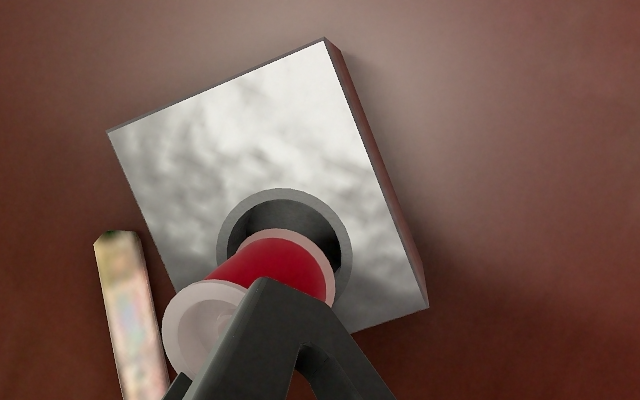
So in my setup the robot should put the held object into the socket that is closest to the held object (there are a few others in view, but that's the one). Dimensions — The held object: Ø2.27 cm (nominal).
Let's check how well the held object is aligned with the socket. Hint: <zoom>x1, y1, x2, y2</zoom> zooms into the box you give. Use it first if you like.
<zoom>180, 150, 410, 380</zoom>
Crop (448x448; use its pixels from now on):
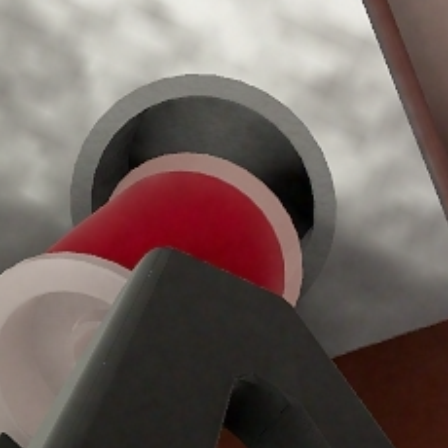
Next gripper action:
Tilt the held object's tail end 11° right and 7° up in the image, pivoting on its leading end. Shift the held object 1 mm left and 4 mm up in the image. Then slide it straight in.
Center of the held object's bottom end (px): (202, 252)
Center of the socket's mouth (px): (201, 207)
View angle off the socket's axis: 19°
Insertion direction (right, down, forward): [0.13, -0.17, 0.98]
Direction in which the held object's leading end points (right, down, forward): [0.32, -0.28, 0.91]
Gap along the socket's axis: 5 mm
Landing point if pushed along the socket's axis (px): (210, 239)
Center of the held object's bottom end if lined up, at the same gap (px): (192, 219)
